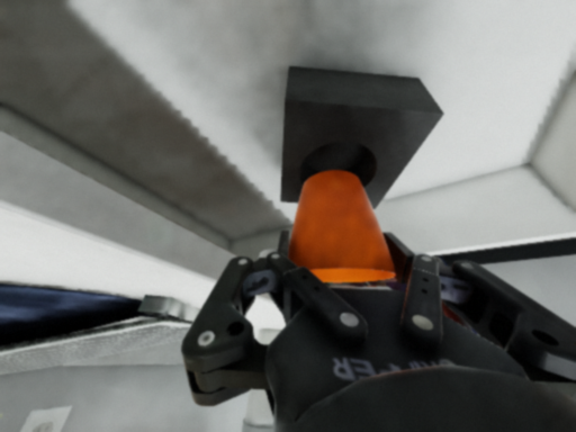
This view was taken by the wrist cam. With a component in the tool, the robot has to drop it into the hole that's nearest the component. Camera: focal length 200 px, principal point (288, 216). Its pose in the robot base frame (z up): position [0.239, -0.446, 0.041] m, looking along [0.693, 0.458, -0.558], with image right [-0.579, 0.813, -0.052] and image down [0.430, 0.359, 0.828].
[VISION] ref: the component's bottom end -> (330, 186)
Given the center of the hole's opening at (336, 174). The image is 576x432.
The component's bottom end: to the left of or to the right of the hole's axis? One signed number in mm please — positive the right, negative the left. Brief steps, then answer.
Leading end at (330, 186), hole at (336, 174)
Gap along the axis ≈ 18.6 mm
Pushed straight in, it lands at (329, 172)
Its miss has a component of 6.9 px to the left
Scale that way ≈ 1.07 px/mm
Offset = 6.9 / 1.07 = 6.4 mm
So: -6.4

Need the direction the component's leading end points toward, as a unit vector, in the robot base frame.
[-0.12, -0.12, -0.99]

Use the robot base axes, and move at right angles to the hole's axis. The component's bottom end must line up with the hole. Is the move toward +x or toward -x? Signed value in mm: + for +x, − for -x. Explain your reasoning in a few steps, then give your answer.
Move to the right ≈ 6.5 mm, along [-0.77, 0.64, 0.00]
Move away from the viewer ≈ 3.9 mm, along [0.64, 0.77, 0.00]
x: 6.5 × -0.77 + 3.9 × 0.64 = -2.5 mm
So: -2.5

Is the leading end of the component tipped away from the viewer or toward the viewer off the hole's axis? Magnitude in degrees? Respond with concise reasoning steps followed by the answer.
Leading end at (330, 186)
50 mm back along its center line: (334, 239)
If it were straight, that would be at (335, 235)
The difference has a component of 5.1 px away from the viewer
At about 0.6 px/mm, that's 5.1 / 0.6 = 8.5 mm
Its rear end leans asin(8.5 / 50) = 10° that way, so its leading end points toward the viewer
So: toward, 10°

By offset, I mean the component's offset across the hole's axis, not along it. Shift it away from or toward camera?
Away

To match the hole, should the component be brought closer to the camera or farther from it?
Farther

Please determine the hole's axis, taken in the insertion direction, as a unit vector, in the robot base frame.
[0.00, 0.00, -1.00]
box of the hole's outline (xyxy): [299, 141, 376, 197]
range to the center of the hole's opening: 20.3 cm
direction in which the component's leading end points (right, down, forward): [0.02, -0.91, 0.41]
